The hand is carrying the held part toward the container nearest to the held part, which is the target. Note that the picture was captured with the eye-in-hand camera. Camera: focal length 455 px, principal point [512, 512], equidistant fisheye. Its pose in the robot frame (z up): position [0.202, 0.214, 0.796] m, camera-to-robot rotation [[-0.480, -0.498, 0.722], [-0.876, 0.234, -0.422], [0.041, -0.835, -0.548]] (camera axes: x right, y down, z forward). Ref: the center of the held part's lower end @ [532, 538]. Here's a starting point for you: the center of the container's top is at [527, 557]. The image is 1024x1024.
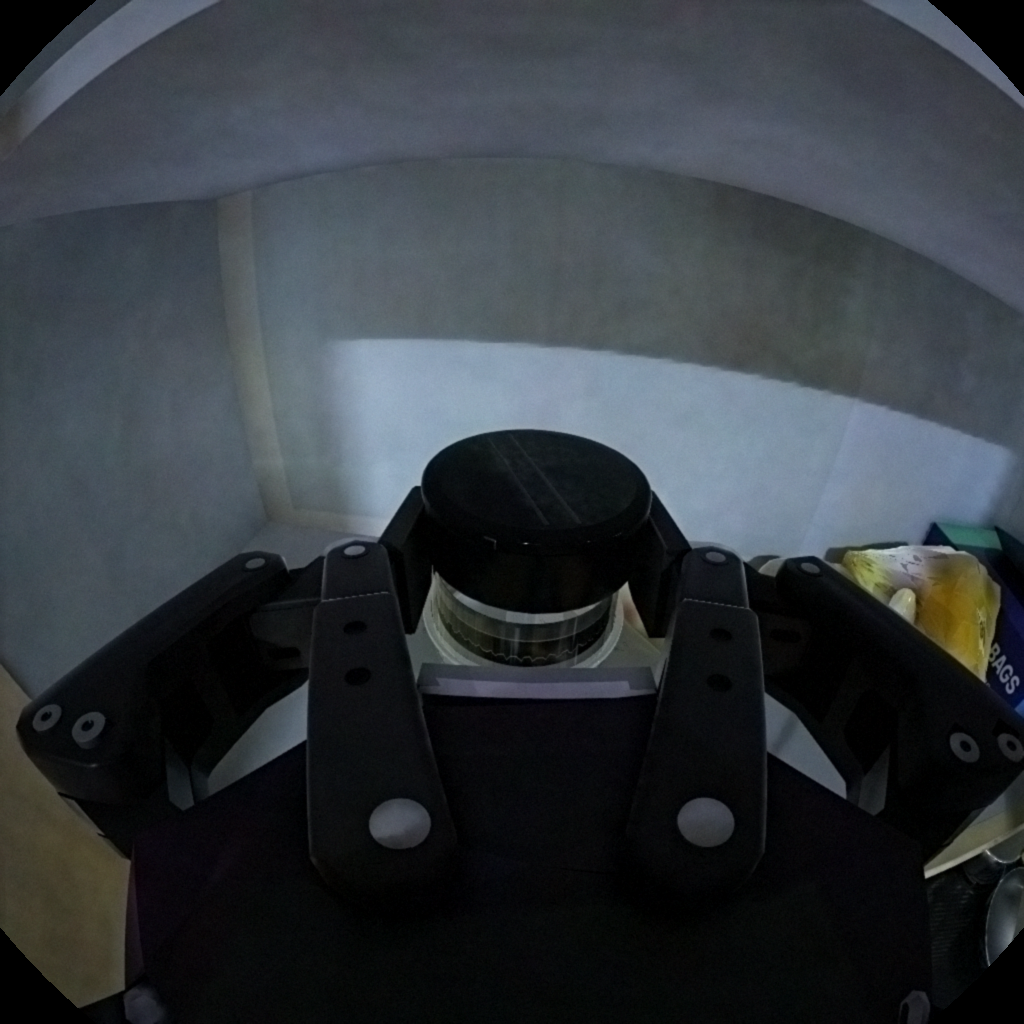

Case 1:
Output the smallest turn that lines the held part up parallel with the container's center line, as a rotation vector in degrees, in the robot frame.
[0, 0, 0]
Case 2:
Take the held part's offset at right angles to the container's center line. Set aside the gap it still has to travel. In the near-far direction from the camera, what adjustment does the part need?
Move it nearer the camera.
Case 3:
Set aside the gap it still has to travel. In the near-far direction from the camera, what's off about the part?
It's too far from the camera.
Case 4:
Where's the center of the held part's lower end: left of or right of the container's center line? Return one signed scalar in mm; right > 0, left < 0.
0.9
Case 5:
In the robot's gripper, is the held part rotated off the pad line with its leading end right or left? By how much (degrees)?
left, 2°
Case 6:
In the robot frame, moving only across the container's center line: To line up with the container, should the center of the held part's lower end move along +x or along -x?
-x
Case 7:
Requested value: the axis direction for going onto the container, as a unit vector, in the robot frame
[0.00, 0.00, -1.00]
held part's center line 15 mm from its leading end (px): [536, 488]
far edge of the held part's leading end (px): [536, 486]
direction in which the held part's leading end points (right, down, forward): [-0.04, 0.84, 0.55]
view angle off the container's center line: 51°
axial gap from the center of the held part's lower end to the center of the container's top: 3.1 mm
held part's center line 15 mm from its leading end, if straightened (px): [536, 488]
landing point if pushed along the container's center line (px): [531, 548]
